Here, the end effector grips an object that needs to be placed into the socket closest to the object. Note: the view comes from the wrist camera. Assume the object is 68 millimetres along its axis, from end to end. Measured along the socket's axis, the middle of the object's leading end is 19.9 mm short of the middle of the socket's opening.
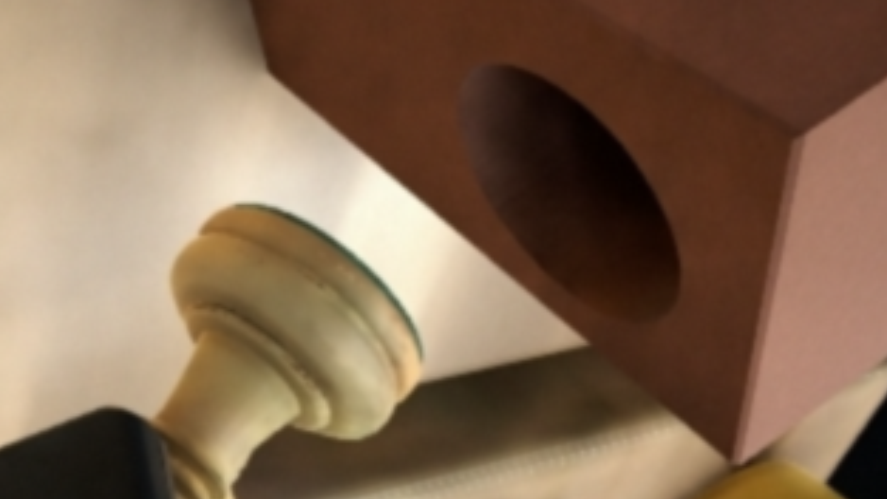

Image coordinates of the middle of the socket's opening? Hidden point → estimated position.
x=559, y=194

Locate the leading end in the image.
x=317, y=291

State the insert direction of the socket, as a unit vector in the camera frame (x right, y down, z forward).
[0.83, -0.54, 0.14]

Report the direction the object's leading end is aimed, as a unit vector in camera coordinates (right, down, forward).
[0.64, -0.70, 0.31]

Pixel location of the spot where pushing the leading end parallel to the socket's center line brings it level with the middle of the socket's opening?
x=460, y=196

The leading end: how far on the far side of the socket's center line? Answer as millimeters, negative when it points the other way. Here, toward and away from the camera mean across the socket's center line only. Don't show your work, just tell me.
+20

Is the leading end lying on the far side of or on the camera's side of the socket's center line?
Far side

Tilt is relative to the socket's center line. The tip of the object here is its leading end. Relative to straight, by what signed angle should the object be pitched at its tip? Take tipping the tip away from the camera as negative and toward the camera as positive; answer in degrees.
+9.0°

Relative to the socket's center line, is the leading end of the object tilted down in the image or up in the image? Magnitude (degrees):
Up, 15.0°

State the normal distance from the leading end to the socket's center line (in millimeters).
21 mm
